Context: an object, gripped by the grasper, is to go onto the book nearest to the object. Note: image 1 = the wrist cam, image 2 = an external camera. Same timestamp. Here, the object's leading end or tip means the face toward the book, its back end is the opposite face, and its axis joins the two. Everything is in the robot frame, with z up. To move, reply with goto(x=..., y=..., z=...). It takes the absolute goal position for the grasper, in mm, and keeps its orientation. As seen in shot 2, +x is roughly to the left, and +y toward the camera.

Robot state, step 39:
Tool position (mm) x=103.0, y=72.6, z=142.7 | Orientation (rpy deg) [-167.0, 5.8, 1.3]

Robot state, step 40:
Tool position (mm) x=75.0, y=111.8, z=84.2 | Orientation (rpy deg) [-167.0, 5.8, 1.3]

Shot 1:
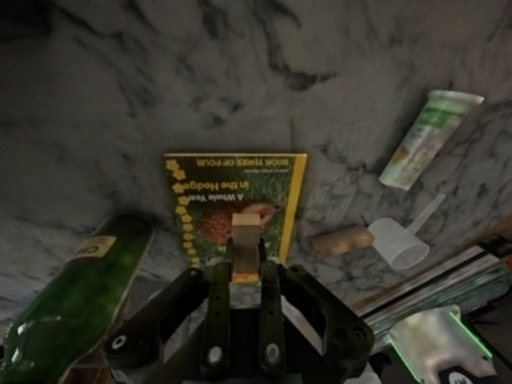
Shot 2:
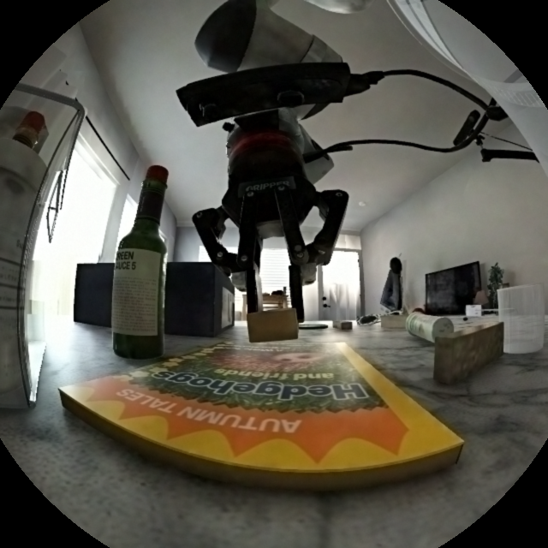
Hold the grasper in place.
goto(x=75.0, y=111.8, z=84.2)
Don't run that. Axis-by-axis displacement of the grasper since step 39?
x=-28.0, y=39.2, z=-58.5
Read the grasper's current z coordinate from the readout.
84.2 mm
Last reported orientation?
[-167.0, 5.8, 1.3]
